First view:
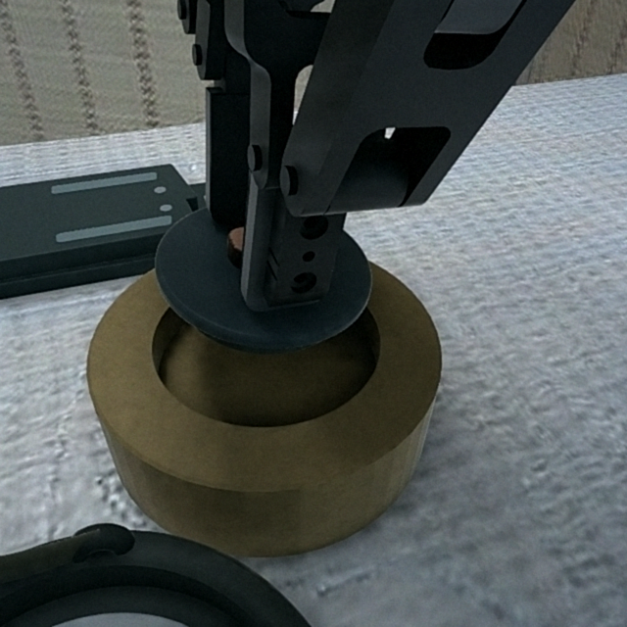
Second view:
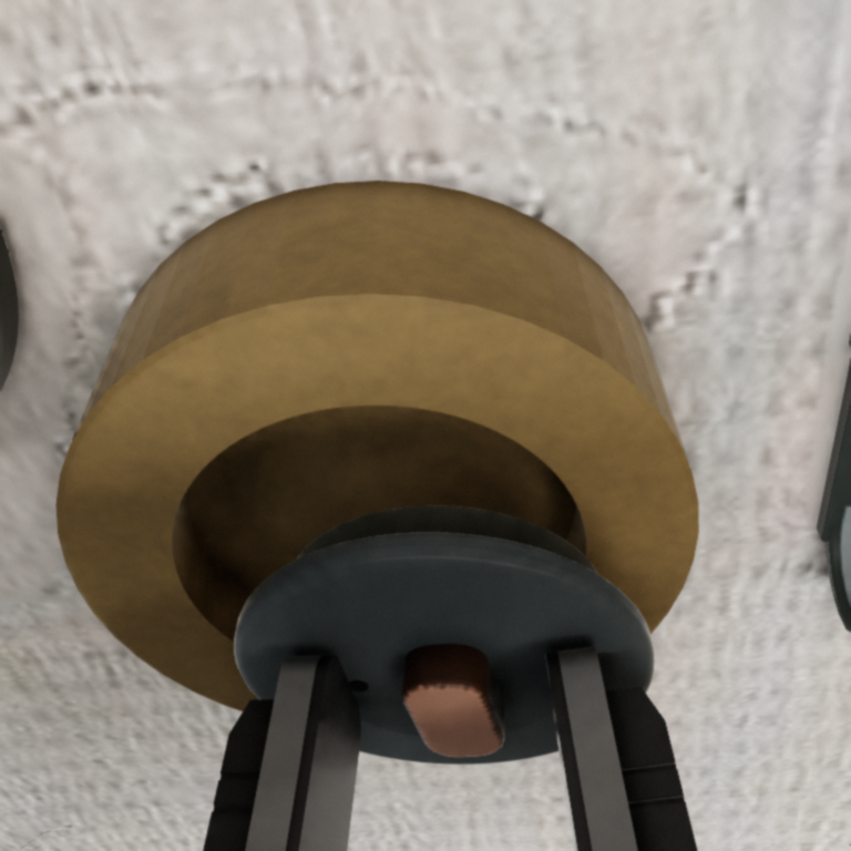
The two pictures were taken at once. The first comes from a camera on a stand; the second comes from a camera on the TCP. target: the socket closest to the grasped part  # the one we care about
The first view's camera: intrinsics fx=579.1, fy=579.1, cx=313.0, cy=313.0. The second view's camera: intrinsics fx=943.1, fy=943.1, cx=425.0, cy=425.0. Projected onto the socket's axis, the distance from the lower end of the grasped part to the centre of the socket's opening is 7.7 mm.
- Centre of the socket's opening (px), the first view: [267, 335]
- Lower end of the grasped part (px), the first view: [262, 293]
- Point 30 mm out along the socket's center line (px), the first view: [264, 251]
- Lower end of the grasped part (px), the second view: [445, 602]
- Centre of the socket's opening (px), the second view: [380, 564]
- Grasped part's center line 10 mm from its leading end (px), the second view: [442, 660]
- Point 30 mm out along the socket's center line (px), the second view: [374, 731]
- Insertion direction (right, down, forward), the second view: [-0.01, -0.65, 0.76]
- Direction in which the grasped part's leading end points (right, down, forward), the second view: [0.05, -0.73, 0.68]
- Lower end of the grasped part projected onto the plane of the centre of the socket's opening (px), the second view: [443, 565]
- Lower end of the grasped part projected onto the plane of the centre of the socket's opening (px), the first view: [263, 312]
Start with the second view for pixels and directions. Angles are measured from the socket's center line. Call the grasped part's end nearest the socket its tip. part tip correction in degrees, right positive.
-4
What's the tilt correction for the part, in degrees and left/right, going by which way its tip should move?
4° left
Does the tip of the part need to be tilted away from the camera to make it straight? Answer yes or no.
yes
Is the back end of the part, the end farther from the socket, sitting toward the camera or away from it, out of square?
Away from it
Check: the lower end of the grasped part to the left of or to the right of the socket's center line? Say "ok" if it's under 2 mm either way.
Right
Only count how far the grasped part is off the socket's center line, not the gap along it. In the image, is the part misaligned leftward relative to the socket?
No
